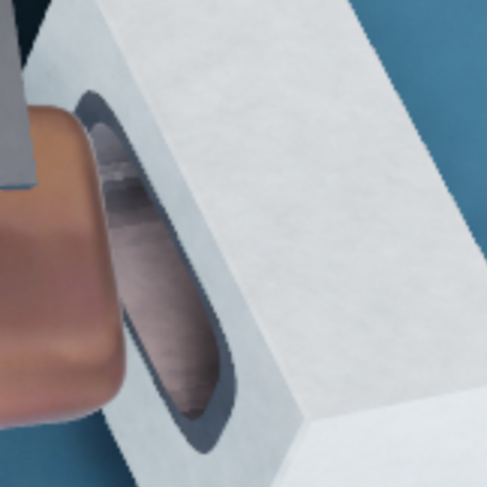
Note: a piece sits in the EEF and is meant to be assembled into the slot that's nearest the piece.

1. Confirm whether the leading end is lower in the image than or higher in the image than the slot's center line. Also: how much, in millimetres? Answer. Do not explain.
2.0 mm higher
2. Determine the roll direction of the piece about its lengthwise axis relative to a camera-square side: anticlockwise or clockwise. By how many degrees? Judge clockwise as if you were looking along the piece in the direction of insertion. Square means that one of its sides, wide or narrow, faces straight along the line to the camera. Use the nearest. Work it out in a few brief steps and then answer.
Across its leading end, its midline runs from [73, 124] to [116, 401]
Square to the camera, that would run from [91, 119] to [98, 405]
So it's rolled about 14° anticlockwise
Final answer: 14 degrees anticlockwise
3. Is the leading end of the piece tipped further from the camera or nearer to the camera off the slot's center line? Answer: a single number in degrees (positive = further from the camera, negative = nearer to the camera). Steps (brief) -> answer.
If it were straight, the piece would be seen about 64° from end-on
It's seen about 59° from end-on
Its rear end leans 64 - 59 = 5° nearer to the camera, so its leading end points further from the camera
Final answer: 5
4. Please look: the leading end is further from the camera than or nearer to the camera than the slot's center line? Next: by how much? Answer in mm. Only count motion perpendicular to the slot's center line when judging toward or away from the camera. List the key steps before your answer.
Leading end at [94, 262], slot at [146, 270]
Gap along the axis ≈ 11.5 mm
Pushed straight in, it lands at [185, 246]
Its miss has a component of 42.6 px nearer to the camera
Scale that way ≈ 3.87 px/mm
Offset = 42.6 / 3.87 = 11.0 mm
Final answer: 11.0 mm nearer
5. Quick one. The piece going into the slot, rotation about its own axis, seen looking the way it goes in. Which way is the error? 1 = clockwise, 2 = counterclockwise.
1
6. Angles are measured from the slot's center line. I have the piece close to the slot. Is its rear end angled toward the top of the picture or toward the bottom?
Top
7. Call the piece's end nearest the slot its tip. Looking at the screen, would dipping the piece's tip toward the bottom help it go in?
No
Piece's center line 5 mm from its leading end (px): [56, 263]
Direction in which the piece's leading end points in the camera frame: [0.78, -0.01, 0.63]
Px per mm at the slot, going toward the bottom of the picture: 8.6
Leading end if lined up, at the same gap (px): [56, 286]
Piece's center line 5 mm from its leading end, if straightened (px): [55, 269]
